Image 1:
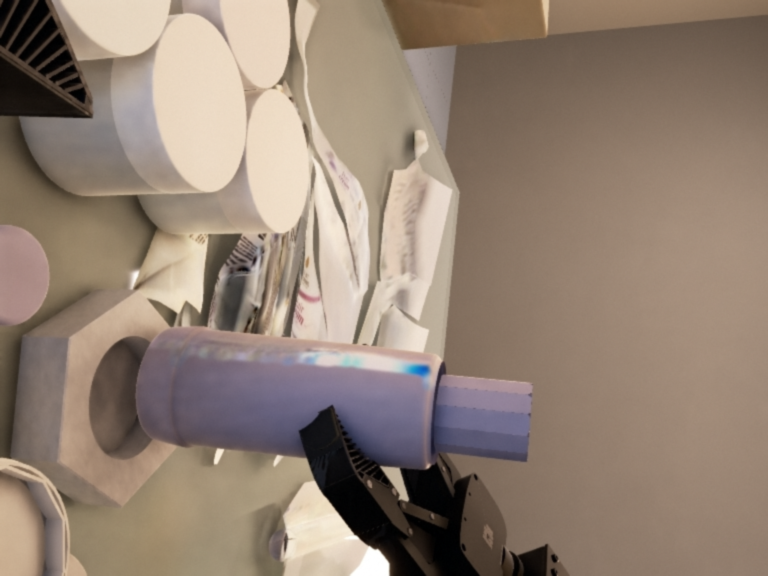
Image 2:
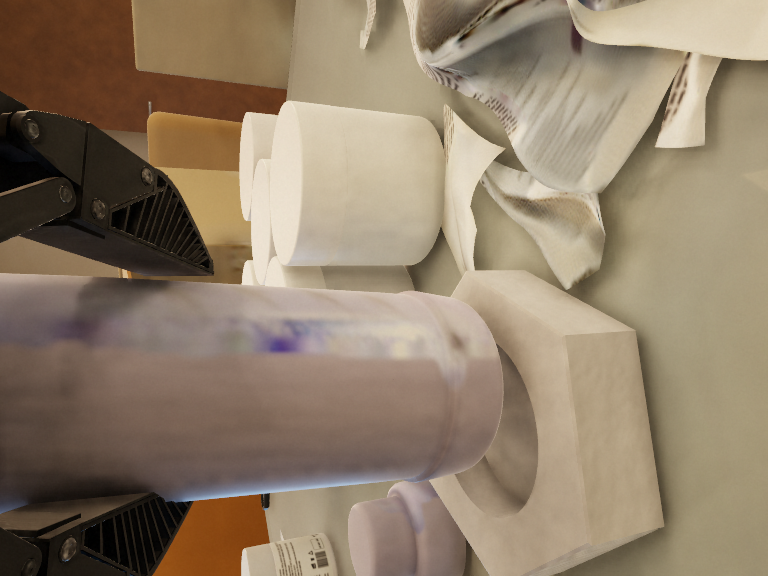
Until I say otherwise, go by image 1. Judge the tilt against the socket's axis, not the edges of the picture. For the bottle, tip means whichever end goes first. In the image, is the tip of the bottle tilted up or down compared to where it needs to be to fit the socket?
up

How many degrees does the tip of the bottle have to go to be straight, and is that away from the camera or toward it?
6°, away from the camera

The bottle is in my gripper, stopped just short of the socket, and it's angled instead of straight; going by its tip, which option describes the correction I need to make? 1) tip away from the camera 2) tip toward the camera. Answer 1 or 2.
1

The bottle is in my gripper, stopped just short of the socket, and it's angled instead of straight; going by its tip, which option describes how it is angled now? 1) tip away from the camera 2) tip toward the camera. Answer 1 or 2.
2

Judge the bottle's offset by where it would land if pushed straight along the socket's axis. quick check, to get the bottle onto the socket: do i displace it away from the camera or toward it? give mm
toward the camera, 15.4 mm

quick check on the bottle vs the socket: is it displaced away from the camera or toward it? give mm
away from the camera, 15.4 mm

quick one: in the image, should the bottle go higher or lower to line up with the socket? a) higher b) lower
b

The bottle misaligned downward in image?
No

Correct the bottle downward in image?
Yes
